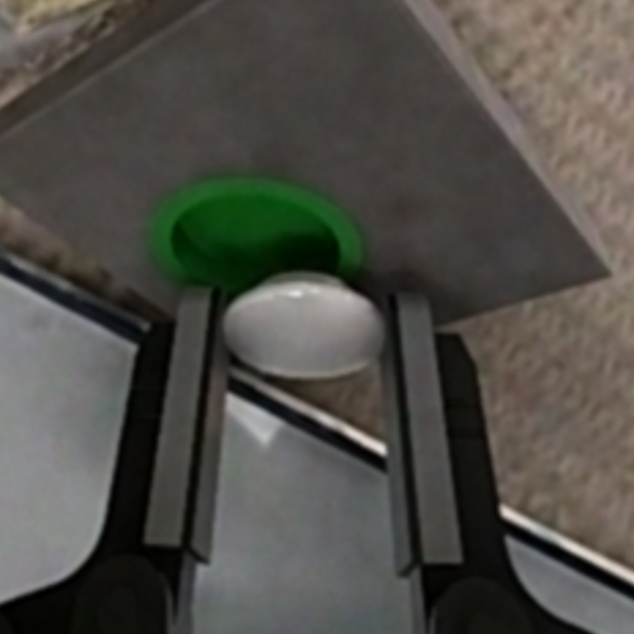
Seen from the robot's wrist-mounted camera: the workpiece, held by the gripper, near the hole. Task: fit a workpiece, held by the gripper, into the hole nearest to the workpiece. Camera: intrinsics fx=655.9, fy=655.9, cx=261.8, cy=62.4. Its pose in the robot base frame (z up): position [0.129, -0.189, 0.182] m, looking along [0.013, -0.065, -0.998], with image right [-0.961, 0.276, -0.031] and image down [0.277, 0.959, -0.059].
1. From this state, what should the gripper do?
Move the workpiece 10 mm left and 10 mm toward the camera. Then slide it straight in.
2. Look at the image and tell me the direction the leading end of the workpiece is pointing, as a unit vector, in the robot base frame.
[-0.23, -0.63, -0.74]
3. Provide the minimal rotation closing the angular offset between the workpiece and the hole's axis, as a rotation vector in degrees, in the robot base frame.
[1, 1, -1]
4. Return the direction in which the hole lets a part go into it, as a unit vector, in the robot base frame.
[-0.25, -0.62, -0.74]
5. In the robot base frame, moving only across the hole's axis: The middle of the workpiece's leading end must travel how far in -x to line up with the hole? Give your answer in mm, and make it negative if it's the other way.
-7
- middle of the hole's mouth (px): (254, 250)
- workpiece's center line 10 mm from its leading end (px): (303, 354)
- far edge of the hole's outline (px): (252, 297)
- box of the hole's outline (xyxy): [170, 193, 340, 298]
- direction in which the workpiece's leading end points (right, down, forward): [0.06, -0.63, 0.78]
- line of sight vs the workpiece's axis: 58.8 degrees
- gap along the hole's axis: 3 mm
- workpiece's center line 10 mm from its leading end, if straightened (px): (301, 353)
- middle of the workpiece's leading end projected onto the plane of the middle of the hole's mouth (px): (304, 288)
